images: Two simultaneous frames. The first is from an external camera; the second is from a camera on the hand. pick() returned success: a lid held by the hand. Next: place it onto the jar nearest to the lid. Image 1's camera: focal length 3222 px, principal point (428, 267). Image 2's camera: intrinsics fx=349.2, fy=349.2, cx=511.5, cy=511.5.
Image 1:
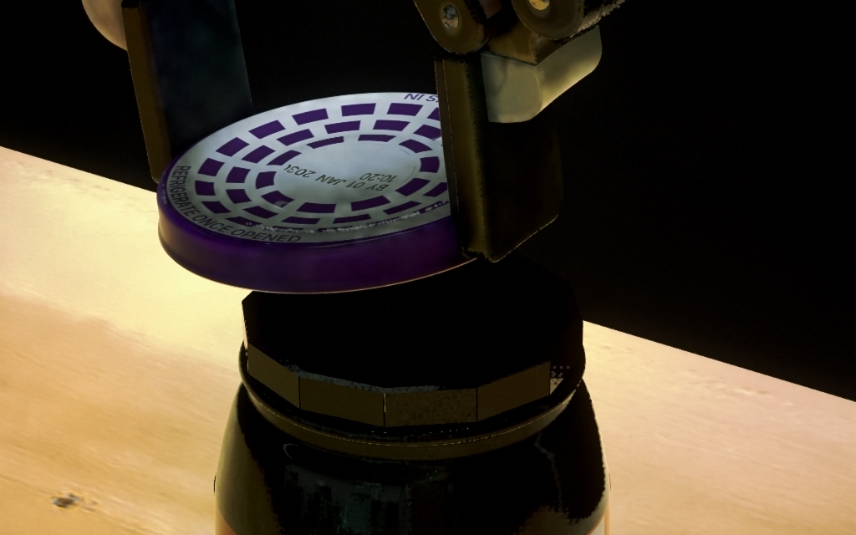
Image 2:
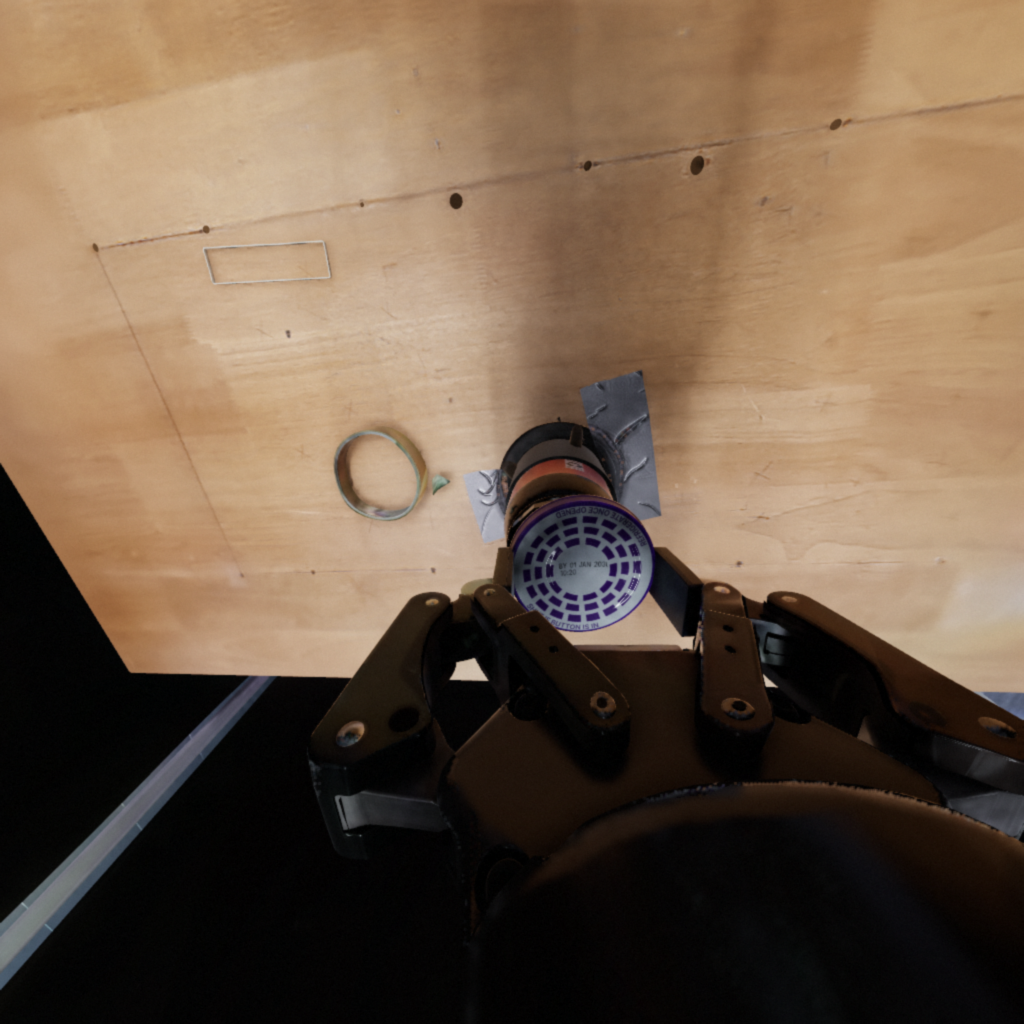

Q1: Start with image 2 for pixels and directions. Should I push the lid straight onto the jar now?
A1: Not yet. Swing the lid's rear end 5.7° left, pivoting on its leading end. Shift the lid 8 mm left and 6 mm away from the camera. Then guide it straight on.

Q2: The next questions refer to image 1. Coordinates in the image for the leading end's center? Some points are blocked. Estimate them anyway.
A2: (351, 209)

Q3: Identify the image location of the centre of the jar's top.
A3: (411, 310)

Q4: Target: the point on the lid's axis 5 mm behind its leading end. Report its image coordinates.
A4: (348, 182)

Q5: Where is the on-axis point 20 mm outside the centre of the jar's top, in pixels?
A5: (410, 208)

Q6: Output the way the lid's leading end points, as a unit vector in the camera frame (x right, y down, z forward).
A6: [0.11, 0.90, 0.42]

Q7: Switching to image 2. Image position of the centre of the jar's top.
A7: (561, 555)

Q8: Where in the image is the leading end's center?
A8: (578, 563)

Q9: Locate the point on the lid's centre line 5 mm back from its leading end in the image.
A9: (580, 568)

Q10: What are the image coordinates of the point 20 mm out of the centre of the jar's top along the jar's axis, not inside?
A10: (562, 575)

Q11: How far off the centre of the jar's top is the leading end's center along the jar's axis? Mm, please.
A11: 20 mm

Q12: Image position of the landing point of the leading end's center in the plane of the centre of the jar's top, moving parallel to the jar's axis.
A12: (576, 543)

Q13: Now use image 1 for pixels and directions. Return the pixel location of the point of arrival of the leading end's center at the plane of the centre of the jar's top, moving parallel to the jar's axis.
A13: (353, 314)
